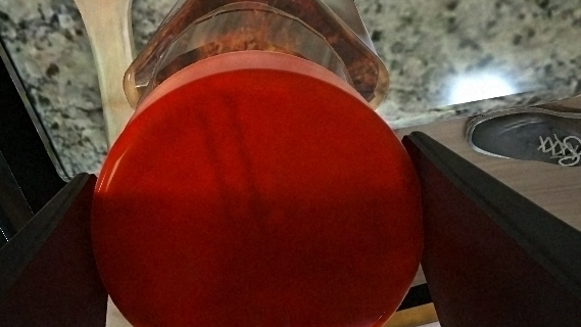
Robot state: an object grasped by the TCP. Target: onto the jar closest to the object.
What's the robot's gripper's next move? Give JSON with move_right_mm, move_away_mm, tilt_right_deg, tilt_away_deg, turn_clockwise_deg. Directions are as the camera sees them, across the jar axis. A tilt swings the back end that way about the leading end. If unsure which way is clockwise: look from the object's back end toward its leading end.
{"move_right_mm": -3.3, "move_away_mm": -1.6, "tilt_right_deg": -4, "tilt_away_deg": 14, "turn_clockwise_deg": 0}

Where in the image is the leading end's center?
[251, 193]

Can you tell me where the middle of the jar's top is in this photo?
[242, 151]

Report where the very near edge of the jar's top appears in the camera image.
[258, 39]

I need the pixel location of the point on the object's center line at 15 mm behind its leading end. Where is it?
[254, 224]

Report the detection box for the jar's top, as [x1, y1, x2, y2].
[130, 39, 360, 240]

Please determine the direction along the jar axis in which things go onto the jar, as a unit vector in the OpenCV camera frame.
[0.13, -0.52, 0.85]

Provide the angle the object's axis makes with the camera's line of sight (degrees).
21

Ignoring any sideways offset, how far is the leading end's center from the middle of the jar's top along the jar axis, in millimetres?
13.2 mm

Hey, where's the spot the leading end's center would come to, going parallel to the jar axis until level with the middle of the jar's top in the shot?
[256, 159]
